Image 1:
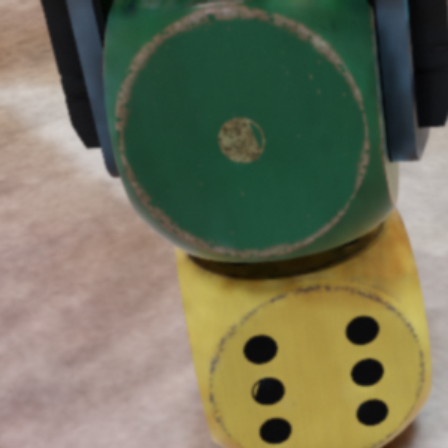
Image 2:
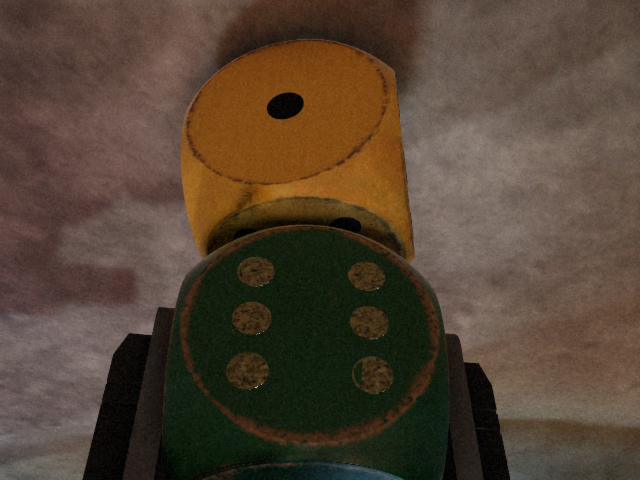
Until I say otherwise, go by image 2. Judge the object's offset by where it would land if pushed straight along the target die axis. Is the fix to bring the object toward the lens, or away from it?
Toward the lens, 5.7 mm.
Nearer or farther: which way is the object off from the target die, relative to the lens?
Farther
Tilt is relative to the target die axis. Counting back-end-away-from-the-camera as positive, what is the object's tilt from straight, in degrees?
-5 degrees
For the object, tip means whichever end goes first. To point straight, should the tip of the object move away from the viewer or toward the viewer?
toward
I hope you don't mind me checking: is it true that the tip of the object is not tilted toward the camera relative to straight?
Yes
